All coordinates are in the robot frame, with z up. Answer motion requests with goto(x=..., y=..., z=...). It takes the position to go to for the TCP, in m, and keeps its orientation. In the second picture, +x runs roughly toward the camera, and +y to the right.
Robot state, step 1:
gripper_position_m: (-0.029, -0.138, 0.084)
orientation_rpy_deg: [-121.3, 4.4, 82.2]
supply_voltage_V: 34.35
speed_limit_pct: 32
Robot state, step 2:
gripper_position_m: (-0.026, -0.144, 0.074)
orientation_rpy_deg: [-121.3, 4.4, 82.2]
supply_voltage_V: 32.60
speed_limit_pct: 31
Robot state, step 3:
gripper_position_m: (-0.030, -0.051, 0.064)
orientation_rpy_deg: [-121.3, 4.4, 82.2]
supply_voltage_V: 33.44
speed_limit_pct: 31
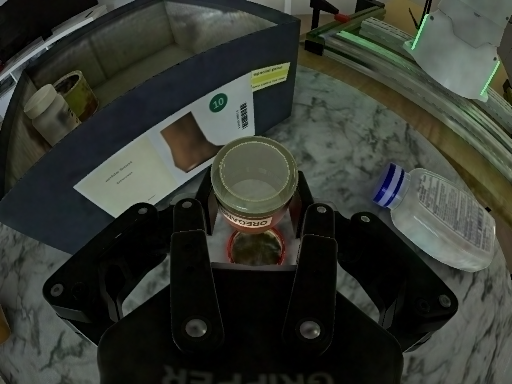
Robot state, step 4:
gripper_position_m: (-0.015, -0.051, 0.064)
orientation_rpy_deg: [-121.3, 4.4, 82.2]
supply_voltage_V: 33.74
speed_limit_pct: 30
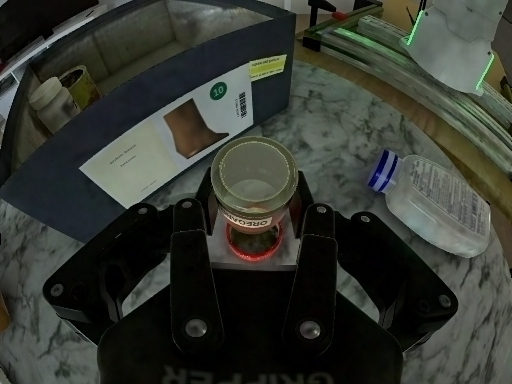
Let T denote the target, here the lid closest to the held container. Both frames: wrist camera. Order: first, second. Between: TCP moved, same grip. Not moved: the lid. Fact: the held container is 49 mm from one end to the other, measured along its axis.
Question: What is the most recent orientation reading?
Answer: [-121.3, 4.4, 82.2]

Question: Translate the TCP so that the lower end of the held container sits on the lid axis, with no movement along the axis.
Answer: goto(x=-0.007, y=-0.052, z=0.064)

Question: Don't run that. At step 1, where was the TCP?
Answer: (-0.029, -0.138, 0.084)
